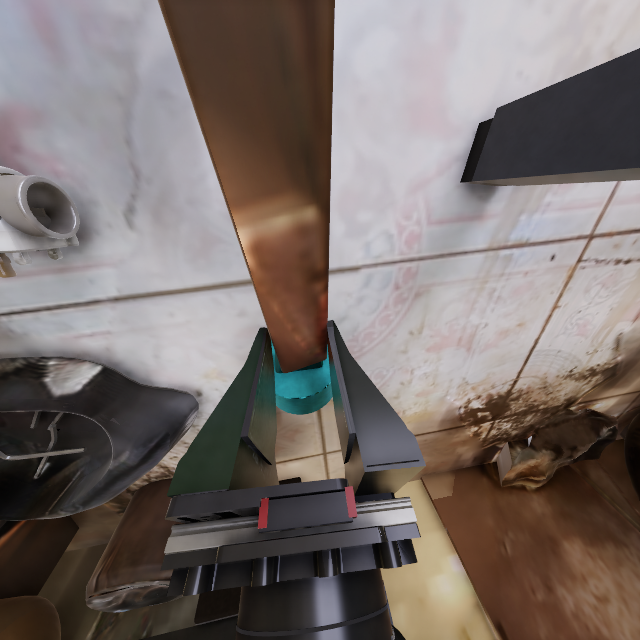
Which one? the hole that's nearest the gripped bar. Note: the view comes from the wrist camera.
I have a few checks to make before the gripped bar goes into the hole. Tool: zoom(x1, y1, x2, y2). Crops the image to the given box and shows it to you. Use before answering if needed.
zoom(140, 170, 400, 430)
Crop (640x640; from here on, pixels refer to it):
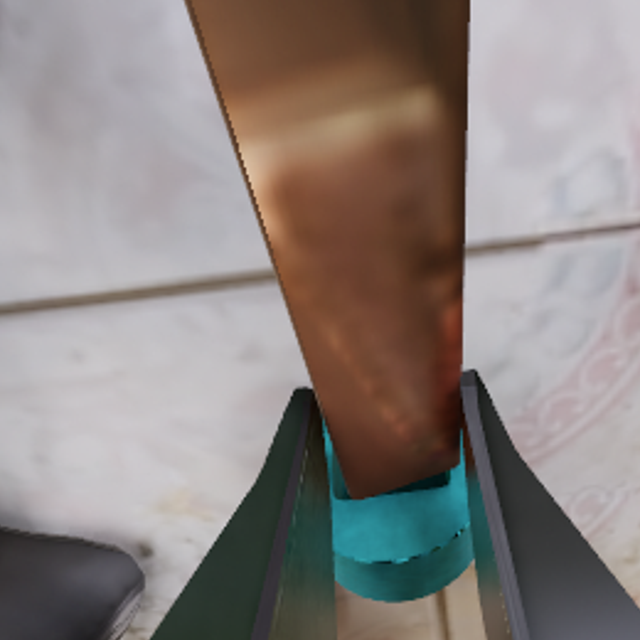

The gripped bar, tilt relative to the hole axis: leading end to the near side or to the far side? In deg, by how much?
far side, 1°
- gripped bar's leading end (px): [398, 454]
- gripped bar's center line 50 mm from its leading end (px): [381, 349]

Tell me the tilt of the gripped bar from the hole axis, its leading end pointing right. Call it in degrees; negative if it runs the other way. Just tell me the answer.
0

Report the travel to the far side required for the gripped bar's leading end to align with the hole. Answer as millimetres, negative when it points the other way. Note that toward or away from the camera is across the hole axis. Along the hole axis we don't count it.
-0.2
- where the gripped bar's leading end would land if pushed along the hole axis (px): [398, 459]
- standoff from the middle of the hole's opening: 3.2 mm
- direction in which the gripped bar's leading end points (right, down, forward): [0.01, 0.63, 0.78]

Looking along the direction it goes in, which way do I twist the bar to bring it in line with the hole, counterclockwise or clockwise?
Twist it 12° clockwise.

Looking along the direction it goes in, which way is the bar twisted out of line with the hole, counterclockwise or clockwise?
It's twisted 12° counterclockwise out of line.

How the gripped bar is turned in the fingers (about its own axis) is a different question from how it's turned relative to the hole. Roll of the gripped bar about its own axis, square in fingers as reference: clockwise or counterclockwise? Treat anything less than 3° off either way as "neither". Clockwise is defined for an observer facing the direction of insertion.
counterclockwise
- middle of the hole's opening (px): [390, 461]
